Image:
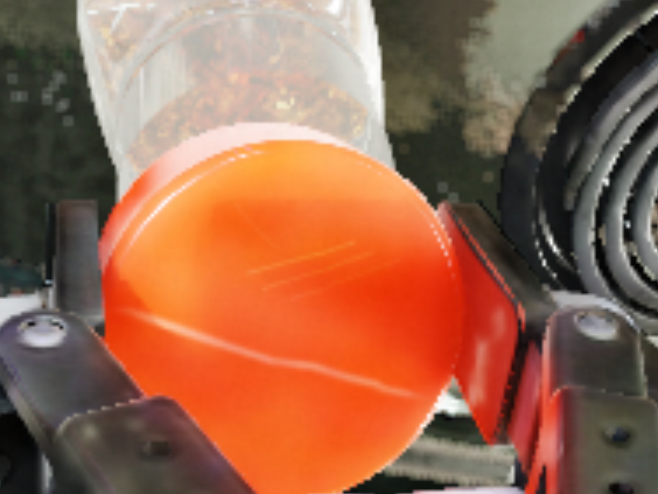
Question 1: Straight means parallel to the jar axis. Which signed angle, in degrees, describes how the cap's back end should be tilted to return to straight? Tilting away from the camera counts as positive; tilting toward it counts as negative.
+26°
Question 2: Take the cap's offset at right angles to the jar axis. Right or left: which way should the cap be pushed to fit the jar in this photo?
It should be pushed to the right.
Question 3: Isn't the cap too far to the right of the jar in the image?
No
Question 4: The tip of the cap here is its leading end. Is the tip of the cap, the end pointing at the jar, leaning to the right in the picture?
No
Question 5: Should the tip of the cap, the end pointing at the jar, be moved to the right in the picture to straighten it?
Yes
